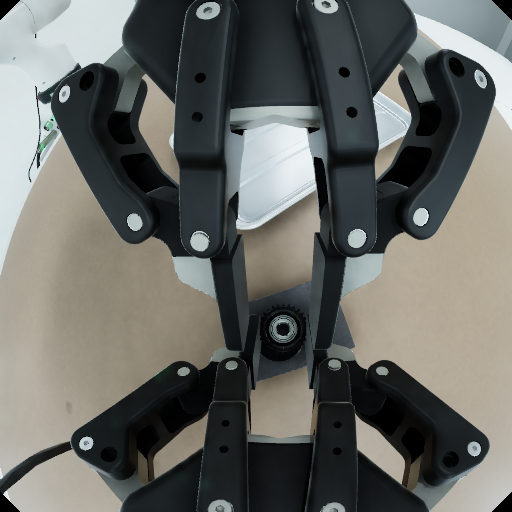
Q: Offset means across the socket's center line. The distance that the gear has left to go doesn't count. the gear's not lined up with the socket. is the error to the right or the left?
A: to the right

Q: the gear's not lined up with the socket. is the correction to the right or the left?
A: to the left

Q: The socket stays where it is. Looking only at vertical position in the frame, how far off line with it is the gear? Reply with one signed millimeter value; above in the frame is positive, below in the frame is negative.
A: +5.0 mm

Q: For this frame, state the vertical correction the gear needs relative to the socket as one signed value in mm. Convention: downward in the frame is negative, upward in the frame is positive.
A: -5.0 mm

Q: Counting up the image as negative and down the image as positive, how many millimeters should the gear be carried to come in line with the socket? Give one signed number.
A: +5.0 mm
